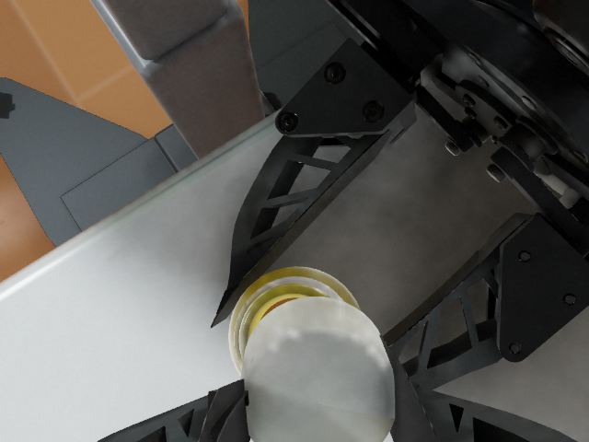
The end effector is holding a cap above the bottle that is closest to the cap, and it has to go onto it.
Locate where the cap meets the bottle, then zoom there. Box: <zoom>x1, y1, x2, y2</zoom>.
<zoom>140, 152, 430, 442</zoom>
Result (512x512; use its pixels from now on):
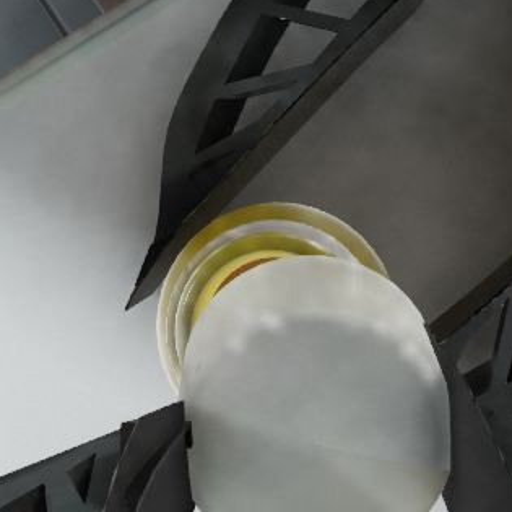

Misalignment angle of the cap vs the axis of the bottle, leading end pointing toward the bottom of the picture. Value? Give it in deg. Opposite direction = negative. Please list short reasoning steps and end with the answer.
Leading end at (309, 373)
10 mm back along its center line: (313, 414)
If it were straight, that would be at (310, 380)
The difference has a component of 34.4 px toward the bottom of the picture
At about 9.05 px/mm, that's 34.4 / 9.05 = 3.8 mm
Its back end leans asin(3.8 / 10) = 22° that way, so its leading end points toward the top of the picture
=> -22

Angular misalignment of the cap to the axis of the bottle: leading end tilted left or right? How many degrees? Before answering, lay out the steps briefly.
Leading end at (309, 373)
10 mm back along its center line: (313, 414)
If it were straight, that would be at (310, 380)
The difference has a component of 2.8 px right
At about 8.76 px/mm, that's 2.8 / 8.76 = 0.3 mm
Its back end leans asin(0.3 / 10) = 2° that way, so its leading end points left
=> Left, 2°

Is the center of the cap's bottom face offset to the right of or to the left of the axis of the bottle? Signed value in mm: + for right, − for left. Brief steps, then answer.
Leading end at (309, 373), bottle at (275, 336)
Gap along the axis ≈ 9.2 mm
Pushed straight on, it lands at (309, 368)
Its miss has a component of 33.4 px right
Scale that way ≈ 7.47 px/mm
Offset = 33.4 / 7.47 = 4.5 mm
=> 4.5

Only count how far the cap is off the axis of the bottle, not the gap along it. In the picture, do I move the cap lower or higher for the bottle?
Move it higher in the picture.

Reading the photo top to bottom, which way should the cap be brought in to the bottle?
Toward the top
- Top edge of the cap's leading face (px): (311, 253)
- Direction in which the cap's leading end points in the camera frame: [-0.01, -0.21, 0.98]
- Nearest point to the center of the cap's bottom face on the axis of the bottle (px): (273, 339)
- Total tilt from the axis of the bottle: 22°
